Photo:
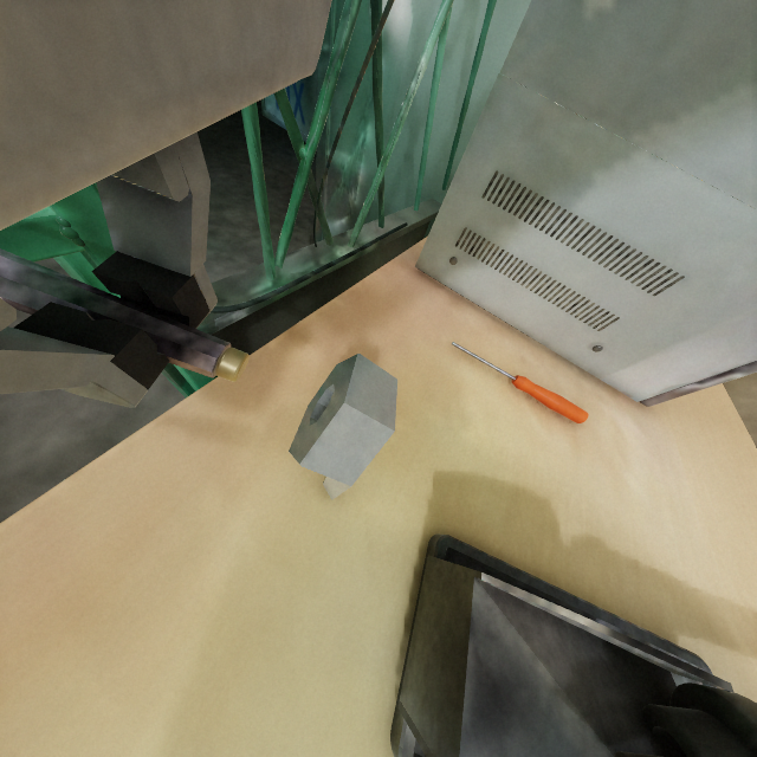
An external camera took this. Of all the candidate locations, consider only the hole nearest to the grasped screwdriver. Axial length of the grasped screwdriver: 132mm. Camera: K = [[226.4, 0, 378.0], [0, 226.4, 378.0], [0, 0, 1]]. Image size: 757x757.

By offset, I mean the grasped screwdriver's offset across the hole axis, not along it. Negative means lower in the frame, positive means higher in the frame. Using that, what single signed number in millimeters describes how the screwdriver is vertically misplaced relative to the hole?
-2 mm

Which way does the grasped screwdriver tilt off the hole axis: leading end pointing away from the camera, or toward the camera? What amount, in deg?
toward, 2.6 degrees

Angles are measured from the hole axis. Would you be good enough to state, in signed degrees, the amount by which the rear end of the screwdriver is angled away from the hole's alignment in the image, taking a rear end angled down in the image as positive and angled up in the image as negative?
+7.7°

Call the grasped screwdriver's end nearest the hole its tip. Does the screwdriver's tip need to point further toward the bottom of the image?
Yes

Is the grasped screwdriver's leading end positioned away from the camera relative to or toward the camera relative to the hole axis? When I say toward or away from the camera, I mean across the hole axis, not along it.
away

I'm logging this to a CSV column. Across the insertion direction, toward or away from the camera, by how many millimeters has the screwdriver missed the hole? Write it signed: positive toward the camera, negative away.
-6

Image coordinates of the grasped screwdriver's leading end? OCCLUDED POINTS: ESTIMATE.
[243, 368]

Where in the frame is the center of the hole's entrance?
[321, 404]

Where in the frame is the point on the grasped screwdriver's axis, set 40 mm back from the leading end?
[78, 305]

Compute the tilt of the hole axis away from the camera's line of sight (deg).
76.9 degrees

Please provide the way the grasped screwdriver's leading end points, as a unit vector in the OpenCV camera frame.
[0.85, 0.39, 0.36]

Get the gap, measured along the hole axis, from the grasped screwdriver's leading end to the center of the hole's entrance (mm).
26 mm

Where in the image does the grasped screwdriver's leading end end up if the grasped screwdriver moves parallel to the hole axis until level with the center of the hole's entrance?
[315, 406]

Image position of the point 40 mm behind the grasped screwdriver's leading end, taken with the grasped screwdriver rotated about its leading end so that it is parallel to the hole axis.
[86, 286]
